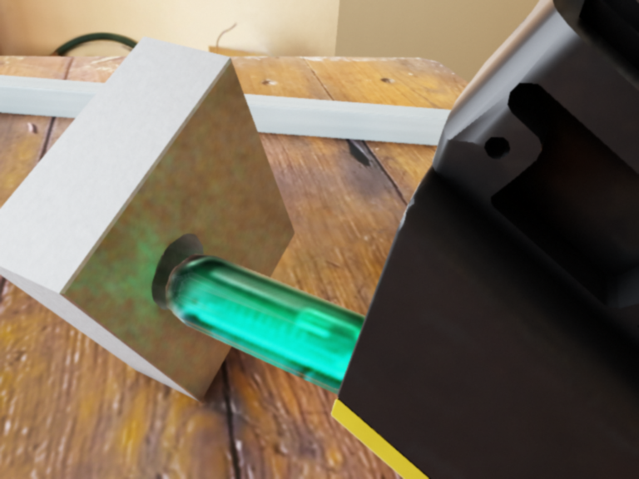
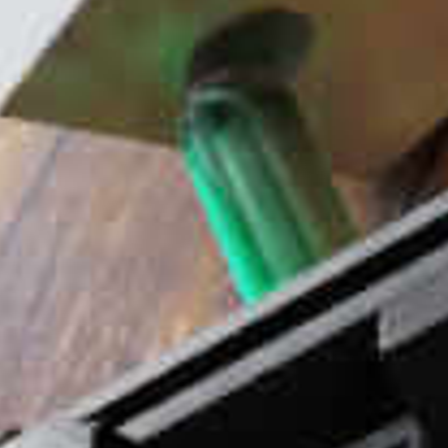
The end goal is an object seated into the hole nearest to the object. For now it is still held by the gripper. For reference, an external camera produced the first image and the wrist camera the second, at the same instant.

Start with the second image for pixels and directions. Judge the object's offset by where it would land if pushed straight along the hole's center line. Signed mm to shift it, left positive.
-5.8 mm
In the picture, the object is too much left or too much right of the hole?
Too much left
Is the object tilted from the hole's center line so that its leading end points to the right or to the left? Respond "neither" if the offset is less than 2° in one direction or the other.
neither
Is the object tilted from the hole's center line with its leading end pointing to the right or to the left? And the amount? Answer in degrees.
Left, 1°
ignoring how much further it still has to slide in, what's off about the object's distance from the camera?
it's too close
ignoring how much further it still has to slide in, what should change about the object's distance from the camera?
make it farther
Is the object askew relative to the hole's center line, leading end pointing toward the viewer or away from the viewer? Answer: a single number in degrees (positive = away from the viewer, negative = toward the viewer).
-2
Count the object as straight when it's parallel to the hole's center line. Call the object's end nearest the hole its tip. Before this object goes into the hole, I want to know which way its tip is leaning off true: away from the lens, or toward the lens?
Toward the lens
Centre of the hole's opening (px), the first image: [179, 271]
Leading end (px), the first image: [176, 279]
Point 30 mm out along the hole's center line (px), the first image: [276, 311]
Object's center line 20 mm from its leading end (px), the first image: [244, 308]
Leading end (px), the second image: [220, 86]
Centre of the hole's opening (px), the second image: [250, 57]
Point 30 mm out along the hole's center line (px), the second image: [323, 220]
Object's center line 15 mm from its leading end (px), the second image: [258, 168]
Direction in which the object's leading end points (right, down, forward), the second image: [-0.38, -0.85, 0.36]
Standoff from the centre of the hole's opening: 3.9 mm
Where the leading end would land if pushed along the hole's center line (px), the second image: [211, 66]
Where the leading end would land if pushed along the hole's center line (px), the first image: [164, 274]
